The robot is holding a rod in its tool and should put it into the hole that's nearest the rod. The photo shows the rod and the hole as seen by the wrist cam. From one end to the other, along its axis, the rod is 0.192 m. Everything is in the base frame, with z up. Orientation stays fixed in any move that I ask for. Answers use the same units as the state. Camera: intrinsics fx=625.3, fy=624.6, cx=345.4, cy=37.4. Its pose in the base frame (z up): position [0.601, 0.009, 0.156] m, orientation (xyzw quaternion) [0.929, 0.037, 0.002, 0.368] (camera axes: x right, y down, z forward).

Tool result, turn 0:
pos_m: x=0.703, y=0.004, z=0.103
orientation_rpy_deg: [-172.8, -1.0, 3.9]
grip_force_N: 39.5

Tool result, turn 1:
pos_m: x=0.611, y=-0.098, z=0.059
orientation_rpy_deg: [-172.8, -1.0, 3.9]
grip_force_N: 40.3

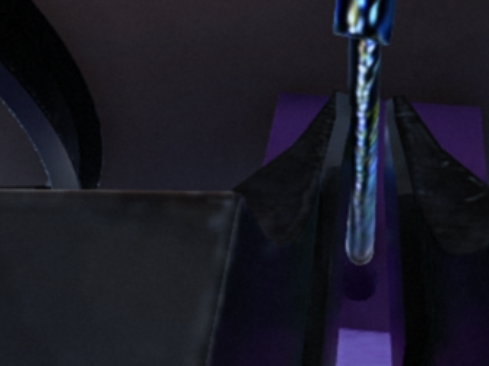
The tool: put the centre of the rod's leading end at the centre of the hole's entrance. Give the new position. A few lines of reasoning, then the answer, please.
Now at x=0.611, y=-0.098, z=0.059
Move by x=0.000, y=-0.005, z=0.006
x: 0.611 + 0.000 = 0.611
y: -0.098 - 0.005 = -0.103
z: 0.059 + 0.006 = 0.065
Answer: x=0.611, y=-0.103, z=0.065
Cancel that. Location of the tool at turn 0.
x=0.703, y=0.004, z=0.103
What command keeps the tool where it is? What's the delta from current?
x=0.000, y=0.000, z=0.000
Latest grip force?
40.3 N
